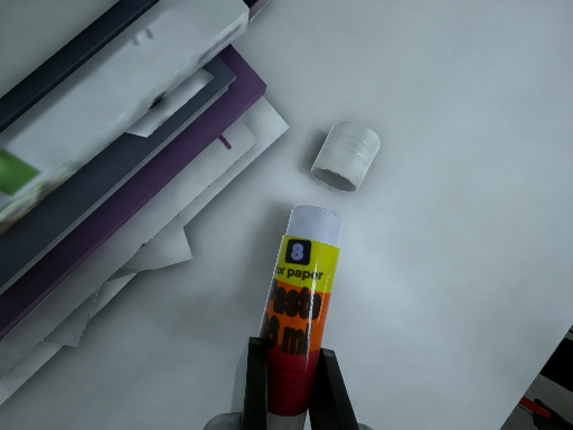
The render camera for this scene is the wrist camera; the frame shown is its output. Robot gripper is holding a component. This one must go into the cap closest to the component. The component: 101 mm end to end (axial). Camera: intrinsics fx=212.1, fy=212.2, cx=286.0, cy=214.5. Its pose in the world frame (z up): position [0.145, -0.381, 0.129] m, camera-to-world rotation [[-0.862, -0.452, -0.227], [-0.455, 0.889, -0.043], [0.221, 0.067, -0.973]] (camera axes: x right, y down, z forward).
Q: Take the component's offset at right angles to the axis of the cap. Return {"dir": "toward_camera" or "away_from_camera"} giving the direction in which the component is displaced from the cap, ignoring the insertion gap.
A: {"dir": "toward_camera"}
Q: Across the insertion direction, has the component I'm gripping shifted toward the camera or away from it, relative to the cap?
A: It has shifted toward the camera.
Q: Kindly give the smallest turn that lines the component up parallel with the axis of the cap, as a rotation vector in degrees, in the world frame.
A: [-10, 0, -11]
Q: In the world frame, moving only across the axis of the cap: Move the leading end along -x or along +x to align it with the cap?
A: -x
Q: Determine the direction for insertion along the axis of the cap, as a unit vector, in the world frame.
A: [0.00, -1.00, 0.00]
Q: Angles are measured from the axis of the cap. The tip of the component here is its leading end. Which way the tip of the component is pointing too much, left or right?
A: It points too much to the left.
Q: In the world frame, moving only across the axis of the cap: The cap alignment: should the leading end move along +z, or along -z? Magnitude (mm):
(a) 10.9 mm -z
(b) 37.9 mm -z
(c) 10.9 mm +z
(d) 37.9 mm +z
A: a
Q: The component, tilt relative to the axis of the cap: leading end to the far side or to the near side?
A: Far side
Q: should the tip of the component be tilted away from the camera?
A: no
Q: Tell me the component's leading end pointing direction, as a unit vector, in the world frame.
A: [0.19, -0.97, -0.17]
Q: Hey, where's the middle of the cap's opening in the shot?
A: (333, 180)
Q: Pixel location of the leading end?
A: (317, 212)
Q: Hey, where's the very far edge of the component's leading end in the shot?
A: (316, 216)
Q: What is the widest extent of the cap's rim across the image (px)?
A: 48
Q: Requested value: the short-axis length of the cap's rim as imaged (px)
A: 14
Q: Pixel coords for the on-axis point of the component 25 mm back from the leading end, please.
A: (307, 260)
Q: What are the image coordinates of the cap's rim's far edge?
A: (330, 185)
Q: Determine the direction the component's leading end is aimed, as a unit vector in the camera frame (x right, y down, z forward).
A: [0.24, -0.96, 0.17]
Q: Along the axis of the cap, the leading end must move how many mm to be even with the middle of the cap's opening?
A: 21.9 mm
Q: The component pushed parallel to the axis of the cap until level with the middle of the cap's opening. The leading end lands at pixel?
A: (336, 174)
